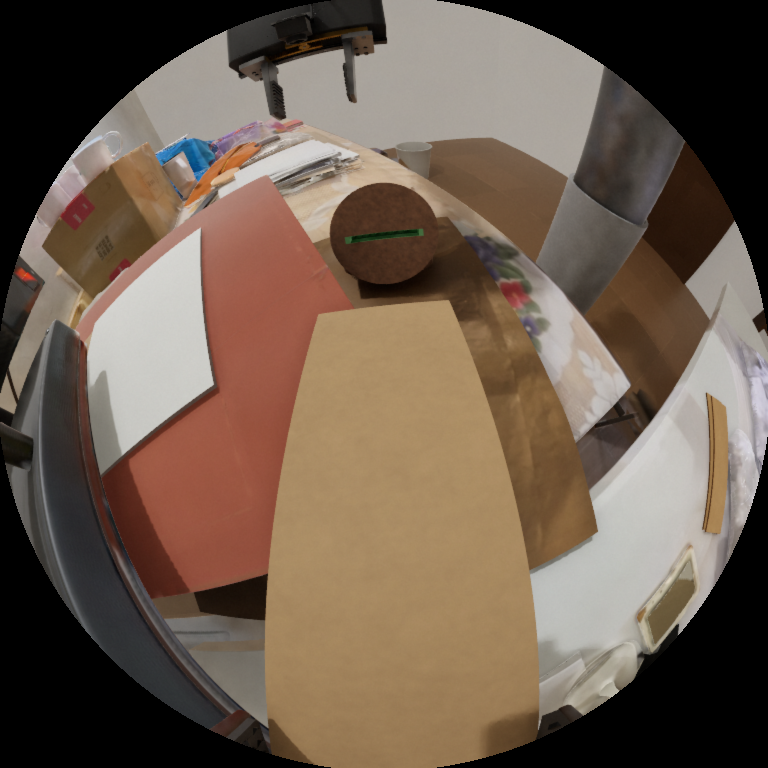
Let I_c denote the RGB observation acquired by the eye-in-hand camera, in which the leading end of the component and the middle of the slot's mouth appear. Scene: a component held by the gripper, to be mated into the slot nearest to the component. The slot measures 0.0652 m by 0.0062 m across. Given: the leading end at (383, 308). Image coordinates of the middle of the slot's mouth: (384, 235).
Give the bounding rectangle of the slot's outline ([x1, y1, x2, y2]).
[349, 229, 419, 243]

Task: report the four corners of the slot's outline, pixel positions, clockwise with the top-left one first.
(349, 237), (418, 229), (419, 235), (350, 243)

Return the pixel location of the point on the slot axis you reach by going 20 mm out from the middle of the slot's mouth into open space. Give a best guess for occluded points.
(383, 239)

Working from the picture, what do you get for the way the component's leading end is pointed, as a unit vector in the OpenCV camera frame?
[-0.03, -0.74, 0.67]

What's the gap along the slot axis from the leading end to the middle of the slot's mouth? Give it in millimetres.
Can't tell exactly from nearly end-on: probably 122 to 149 mm. A look from the side would help.

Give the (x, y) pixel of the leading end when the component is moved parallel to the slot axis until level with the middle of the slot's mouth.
(384, 240)

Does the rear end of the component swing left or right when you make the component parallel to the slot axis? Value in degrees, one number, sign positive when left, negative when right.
2

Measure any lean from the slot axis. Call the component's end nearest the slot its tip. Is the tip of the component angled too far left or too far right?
Too far left

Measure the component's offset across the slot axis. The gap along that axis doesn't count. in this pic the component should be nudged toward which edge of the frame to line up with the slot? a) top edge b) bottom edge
a

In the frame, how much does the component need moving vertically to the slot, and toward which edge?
4.8 mm, toward the top edge

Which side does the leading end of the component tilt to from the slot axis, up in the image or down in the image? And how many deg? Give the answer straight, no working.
4° up
